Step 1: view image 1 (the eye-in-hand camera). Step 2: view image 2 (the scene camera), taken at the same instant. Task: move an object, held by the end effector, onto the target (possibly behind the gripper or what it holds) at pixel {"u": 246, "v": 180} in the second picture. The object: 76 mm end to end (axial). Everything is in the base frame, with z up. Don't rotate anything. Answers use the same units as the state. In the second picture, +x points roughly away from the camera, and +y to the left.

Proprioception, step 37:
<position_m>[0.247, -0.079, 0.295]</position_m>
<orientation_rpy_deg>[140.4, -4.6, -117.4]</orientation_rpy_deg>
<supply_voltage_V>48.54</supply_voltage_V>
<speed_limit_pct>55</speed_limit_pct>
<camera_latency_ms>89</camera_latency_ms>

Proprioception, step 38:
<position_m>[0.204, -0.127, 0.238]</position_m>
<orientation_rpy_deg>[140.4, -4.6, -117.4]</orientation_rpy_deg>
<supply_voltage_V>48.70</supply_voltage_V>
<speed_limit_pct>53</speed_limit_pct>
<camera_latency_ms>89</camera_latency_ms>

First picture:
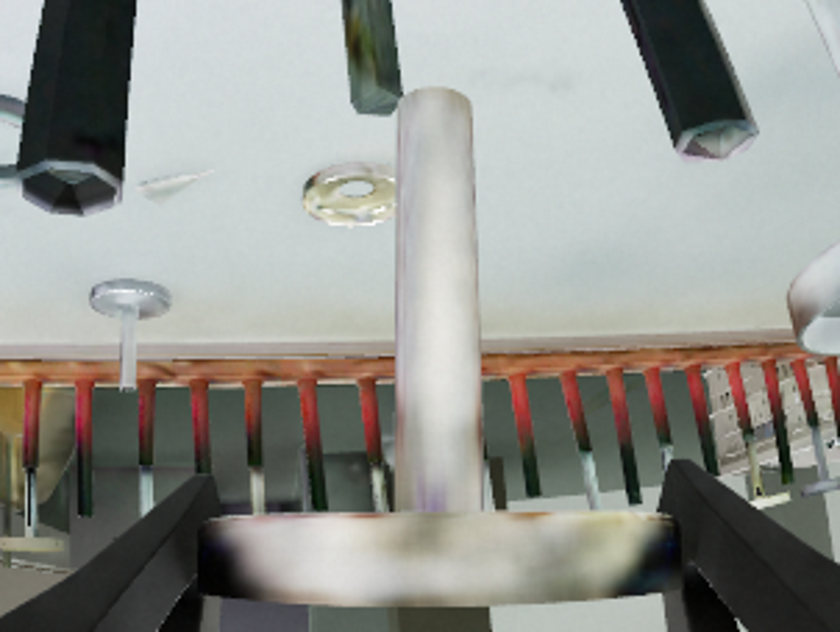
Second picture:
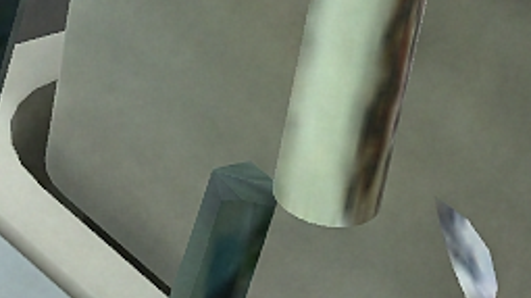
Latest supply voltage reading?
48.70 V
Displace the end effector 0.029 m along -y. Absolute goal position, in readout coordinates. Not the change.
[0.204, -0.156, 0.238]
